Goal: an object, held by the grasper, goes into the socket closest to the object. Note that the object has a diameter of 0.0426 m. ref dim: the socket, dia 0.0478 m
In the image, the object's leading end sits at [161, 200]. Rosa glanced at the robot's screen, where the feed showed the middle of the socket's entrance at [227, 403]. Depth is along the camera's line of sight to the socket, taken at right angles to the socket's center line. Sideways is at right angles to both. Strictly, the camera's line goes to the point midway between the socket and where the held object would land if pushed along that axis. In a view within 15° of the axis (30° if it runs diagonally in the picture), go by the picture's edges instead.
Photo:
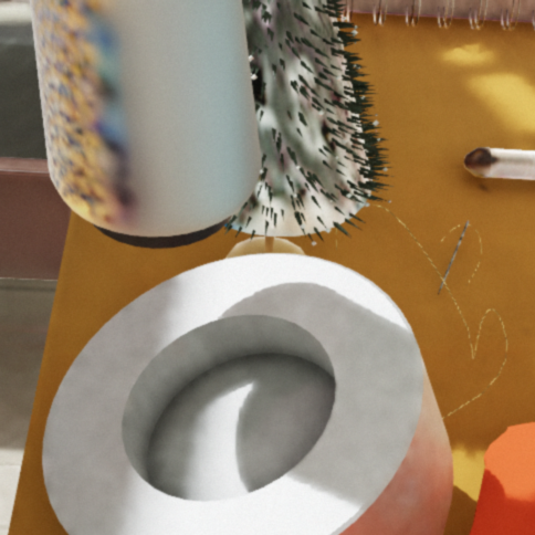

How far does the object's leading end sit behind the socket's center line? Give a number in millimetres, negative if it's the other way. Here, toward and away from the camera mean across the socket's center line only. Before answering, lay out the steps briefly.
Leading end at [161, 200], socket at [227, 403]
Gap along the axis ≈ 32.1 mm
Pushed straight in, it lands at [210, 296]
Its miss has a component of 101.8 px away from the viewer
Scale that way ≈ 3.34 px/mm
Offset = 101.8 / 3.34 = 30.5 mm
So: 30.5
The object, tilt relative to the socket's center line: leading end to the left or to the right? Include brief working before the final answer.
Leading end at [161, 200]
30 mm back along its center line: [147, 78]
If it were straight, that would be at [104, 93]
The difference has a component of 44.6 px to the right
At about 5.24 px/mm, that's 44.6 / 5.24 = 8.5 mm
Its rear end leans asin(8.5 / 30) = 16° that way, so its leading end points to the left
So: left
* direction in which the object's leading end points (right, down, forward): [-0.03, 0.69, 0.72]
